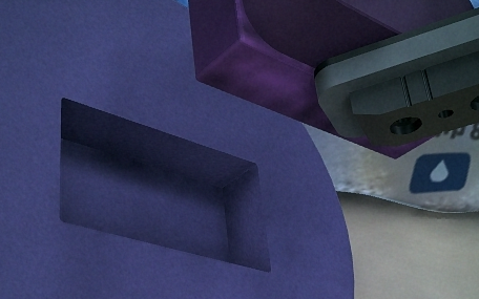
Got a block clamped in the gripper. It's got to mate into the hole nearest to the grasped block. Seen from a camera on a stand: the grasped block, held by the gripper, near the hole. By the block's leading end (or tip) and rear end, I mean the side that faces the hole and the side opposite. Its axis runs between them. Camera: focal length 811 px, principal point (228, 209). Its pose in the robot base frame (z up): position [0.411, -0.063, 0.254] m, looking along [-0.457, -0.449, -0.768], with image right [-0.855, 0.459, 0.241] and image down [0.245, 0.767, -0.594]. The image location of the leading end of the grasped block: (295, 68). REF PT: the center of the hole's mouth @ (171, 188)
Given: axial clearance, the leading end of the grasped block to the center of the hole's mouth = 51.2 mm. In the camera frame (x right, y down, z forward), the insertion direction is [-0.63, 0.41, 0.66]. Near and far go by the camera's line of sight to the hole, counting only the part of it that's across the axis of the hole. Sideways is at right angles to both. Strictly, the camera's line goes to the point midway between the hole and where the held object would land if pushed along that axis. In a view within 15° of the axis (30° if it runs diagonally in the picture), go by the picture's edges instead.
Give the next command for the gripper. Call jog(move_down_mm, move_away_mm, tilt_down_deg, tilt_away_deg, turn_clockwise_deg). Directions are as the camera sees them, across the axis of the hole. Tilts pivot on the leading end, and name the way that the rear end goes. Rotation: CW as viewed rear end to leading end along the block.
jog(5.3, -4.4, 0, 0, 1)
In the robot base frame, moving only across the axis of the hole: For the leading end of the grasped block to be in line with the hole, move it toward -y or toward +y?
+y
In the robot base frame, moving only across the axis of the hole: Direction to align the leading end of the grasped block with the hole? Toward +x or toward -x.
+x
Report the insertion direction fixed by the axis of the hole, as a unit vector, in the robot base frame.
[0.33, -0.27, -0.90]
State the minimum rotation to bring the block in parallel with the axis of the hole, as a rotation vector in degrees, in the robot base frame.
[0, 0, 0]
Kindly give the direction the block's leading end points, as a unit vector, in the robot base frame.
[0.34, -0.27, -0.90]
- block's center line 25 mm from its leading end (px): (375, 6)
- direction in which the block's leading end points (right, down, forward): [-0.63, 0.41, 0.66]
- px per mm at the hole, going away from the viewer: 2.6
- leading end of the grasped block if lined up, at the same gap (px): (300, 93)
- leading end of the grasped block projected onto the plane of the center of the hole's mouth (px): (168, 166)
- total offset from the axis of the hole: 7 mm
